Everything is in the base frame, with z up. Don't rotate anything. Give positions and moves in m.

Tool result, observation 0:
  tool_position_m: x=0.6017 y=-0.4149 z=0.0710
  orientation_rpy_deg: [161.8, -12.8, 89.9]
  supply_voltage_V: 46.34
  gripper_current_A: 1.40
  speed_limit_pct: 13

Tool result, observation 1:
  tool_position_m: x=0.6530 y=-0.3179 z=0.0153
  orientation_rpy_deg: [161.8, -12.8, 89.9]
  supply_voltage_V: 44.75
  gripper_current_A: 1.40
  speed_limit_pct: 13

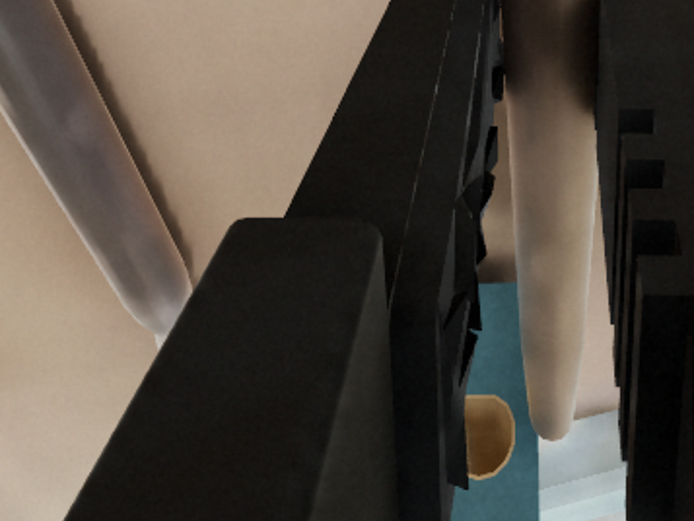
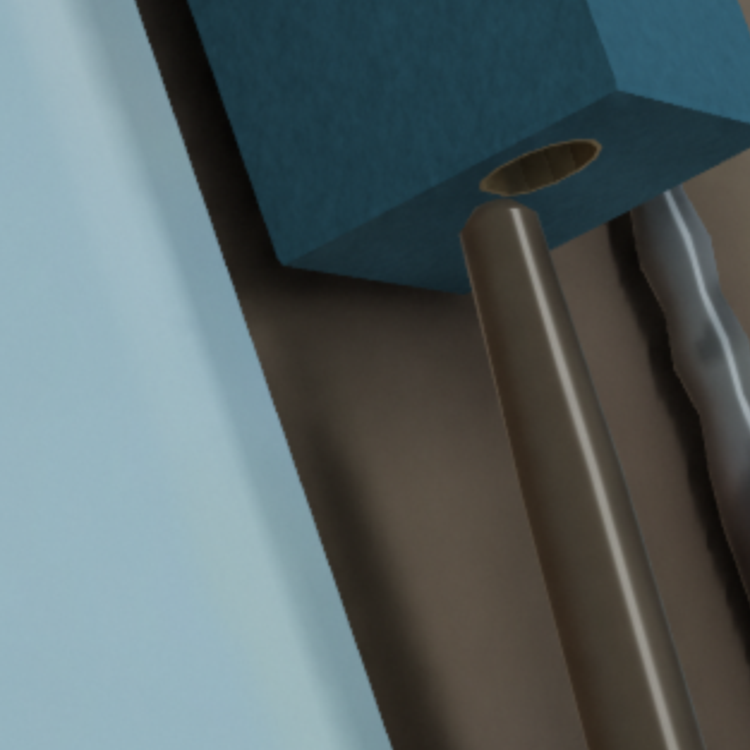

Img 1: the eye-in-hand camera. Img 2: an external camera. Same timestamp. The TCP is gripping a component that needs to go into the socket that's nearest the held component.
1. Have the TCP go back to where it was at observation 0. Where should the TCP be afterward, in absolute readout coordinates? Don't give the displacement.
x=0.6017 y=-0.4149 z=0.0710
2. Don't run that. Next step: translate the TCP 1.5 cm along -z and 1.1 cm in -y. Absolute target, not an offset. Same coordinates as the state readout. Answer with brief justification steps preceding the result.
Now at x=0.6530 y=-0.3179 z=0.0153
Move by x=0.0000 y=-0.0110 z=-0.0150
x: 0.6530 + 0.0000 = 0.6530
y: -0.3179 - 0.0110 = -0.3289
z: 0.0153 - 0.0150 = 0.0003
So: x=0.6530 y=-0.3289 z=0.0003
